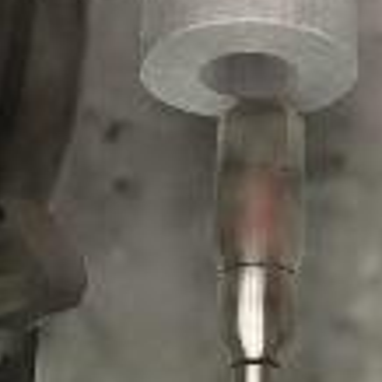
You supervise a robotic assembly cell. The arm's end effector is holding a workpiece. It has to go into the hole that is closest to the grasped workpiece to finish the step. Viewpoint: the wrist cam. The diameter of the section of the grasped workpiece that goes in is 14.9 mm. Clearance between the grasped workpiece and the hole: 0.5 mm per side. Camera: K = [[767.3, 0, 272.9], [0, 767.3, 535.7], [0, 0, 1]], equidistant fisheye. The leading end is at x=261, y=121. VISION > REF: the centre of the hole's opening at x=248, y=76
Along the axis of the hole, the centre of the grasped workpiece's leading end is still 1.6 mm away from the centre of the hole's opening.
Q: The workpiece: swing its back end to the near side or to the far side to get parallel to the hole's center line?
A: Far side
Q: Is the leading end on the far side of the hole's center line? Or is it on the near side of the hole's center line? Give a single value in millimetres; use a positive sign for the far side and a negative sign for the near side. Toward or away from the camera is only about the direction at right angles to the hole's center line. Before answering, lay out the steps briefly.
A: Leading end at x=261, y=121, hole at x=248, y=76
Gap along the axis ≈ 1.6 mm
Pushed straight in, it lands at x=261, y=113
Its miss has a component of 37.6 px to the far side
Scale that way ≈ 2.57 px/mm
Offset = 37.6 / 2.57 = 14.6 mm
=> +14.6
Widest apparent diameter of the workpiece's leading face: 85 px
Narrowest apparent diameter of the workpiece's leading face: 44 px
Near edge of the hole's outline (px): x=248, y=52
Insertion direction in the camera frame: [0.00, -0.99, -0.11]
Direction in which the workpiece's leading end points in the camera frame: [0.01, -1.00, 0.03]
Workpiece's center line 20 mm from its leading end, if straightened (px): x=260, y=227
